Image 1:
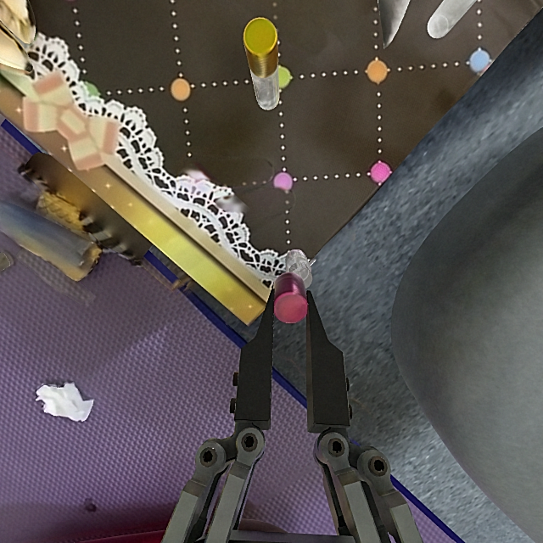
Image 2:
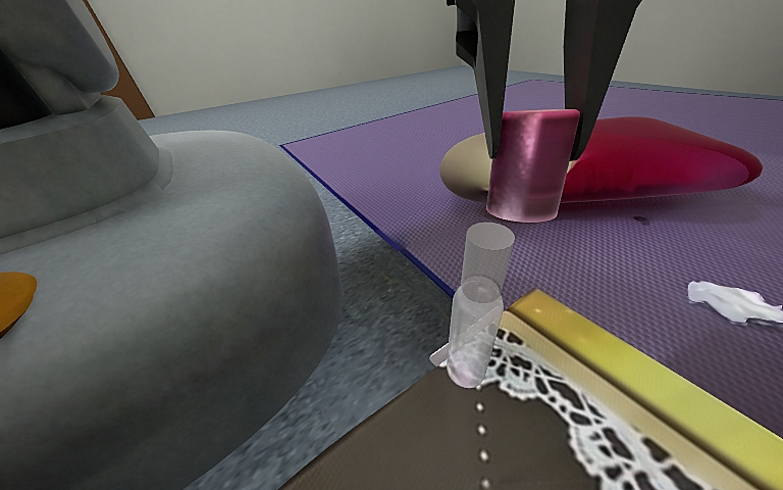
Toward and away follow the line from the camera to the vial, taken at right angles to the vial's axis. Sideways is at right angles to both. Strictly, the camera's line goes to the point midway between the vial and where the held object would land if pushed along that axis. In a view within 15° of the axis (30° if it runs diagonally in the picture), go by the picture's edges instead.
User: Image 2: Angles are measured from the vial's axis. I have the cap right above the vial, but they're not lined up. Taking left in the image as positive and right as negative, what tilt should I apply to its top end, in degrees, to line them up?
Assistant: -3°
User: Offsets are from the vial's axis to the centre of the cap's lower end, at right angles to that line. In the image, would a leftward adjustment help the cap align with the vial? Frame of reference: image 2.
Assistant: Yes
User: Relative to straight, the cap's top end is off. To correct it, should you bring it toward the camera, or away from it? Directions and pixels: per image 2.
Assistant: toward
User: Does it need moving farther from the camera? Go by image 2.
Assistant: No.
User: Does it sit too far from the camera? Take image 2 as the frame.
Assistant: Yes.
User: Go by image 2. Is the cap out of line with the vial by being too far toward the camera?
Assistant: No
